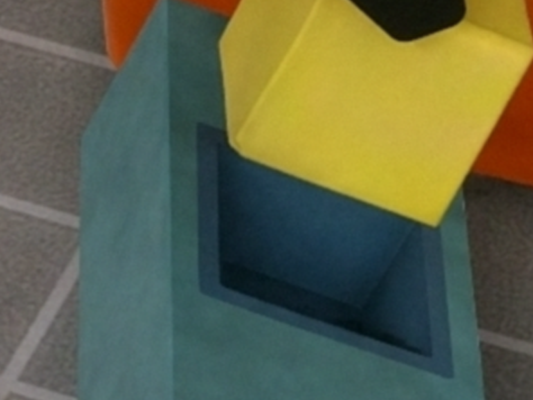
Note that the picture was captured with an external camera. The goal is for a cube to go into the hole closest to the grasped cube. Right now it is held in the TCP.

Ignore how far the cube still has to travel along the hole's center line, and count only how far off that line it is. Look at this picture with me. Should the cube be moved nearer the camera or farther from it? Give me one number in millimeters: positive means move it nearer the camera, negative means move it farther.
-4 mm
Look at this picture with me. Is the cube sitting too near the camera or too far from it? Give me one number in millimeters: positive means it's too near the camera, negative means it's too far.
+4 mm
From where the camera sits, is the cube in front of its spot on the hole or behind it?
in front
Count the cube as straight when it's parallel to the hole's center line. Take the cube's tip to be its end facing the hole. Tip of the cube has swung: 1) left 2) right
2
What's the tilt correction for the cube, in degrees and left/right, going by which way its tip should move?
3° left
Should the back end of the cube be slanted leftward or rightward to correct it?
It should be slanted rightward.
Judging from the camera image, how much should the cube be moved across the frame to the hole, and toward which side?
9 mm toward the right
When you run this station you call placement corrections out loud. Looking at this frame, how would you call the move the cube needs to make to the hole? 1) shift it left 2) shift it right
2
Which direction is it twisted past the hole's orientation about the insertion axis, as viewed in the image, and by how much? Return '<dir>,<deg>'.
clockwise,2
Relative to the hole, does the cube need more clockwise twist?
No.
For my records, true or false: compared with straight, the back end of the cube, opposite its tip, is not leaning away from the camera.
False
